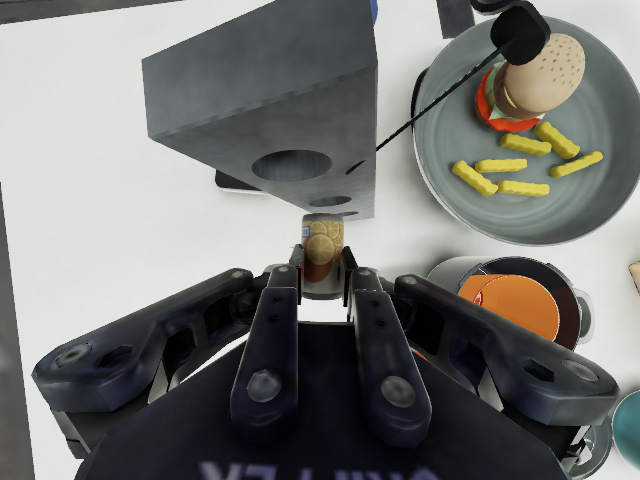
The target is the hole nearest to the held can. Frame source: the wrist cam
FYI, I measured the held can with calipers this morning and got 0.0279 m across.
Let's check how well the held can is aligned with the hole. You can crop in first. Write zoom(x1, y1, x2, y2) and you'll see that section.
zoom(230, 140, 400, 310)
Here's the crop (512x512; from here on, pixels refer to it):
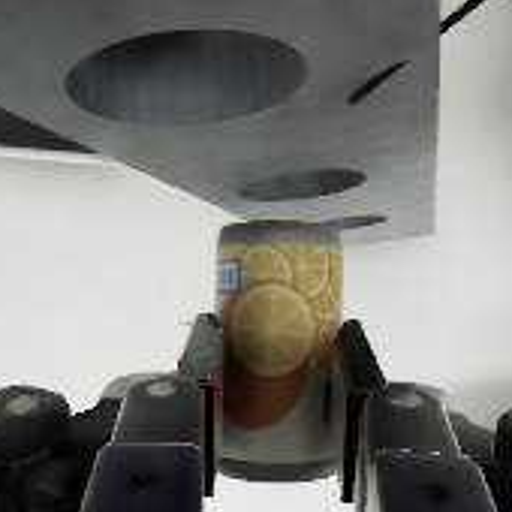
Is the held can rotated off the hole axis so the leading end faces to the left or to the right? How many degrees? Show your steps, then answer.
Leading end at (279, 230)
50 mm back along its center line: (275, 464)
If it were straight, that would be at (306, 462)
The difference has a component of 31.6 px to the left
At about 4.7 px/mm, that's 31.6 / 4.7 = 6.7 mm
Its rear end leans asin(6.7 / 50) = 8° that way, so its leading end points to the right
Final answer: right, 8 degrees
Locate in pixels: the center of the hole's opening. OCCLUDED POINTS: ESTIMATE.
(301, 187)
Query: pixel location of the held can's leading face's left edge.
(218, 229)
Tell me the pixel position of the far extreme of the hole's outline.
(302, 199)
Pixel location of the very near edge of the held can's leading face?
(277, 219)
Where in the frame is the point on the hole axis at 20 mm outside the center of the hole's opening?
(312, 276)
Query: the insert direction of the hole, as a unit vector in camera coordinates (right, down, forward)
[-0.12, -0.99, 0.04]
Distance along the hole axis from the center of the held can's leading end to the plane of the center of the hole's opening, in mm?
9.5 mm
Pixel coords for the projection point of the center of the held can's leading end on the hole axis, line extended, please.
(306, 229)
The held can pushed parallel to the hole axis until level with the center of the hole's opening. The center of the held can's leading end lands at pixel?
(274, 186)
